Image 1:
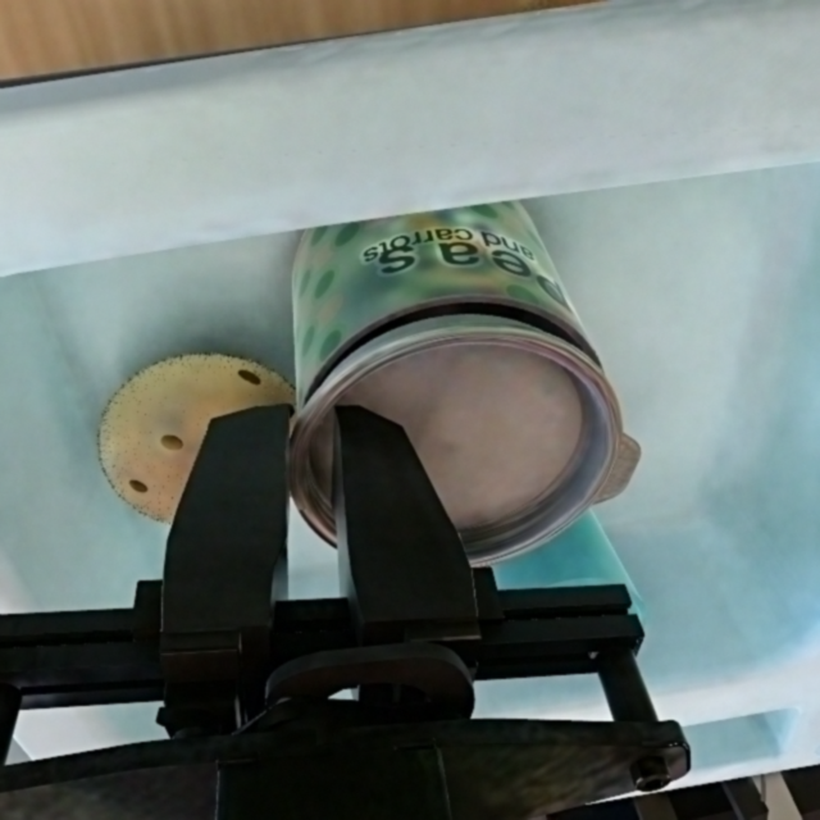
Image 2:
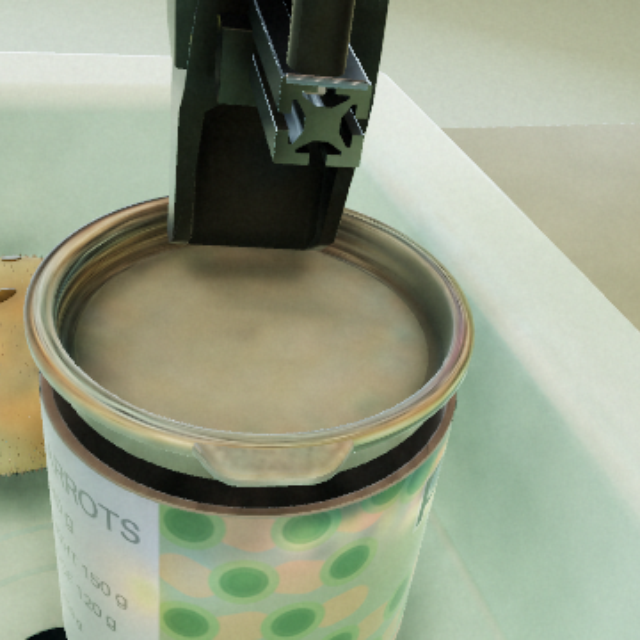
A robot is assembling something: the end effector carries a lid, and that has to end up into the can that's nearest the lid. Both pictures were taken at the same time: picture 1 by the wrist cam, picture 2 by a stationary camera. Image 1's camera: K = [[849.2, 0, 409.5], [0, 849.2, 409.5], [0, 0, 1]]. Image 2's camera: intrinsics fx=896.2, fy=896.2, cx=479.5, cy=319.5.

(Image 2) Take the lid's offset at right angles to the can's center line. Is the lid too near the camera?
No
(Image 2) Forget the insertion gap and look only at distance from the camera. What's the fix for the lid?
Move it toward the camera.
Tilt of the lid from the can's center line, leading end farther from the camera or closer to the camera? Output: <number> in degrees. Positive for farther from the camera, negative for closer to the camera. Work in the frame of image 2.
0
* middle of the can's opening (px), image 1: (454, 426)
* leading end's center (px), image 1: (450, 434)
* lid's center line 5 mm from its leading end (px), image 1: (454, 452)
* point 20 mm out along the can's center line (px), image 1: (472, 497)
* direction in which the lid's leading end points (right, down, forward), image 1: [-0.12, -0.65, 0.75]
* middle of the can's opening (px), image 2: (261, 361)
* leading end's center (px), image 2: (260, 344)
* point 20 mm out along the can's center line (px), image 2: (270, 255)
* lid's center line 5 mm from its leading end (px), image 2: (262, 319)
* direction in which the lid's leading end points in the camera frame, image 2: [-0.20, 0.79, 0.57]
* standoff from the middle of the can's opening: 2 mm
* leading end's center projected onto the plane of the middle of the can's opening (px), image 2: (259, 356)
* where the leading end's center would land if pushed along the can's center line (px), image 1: (448, 426)
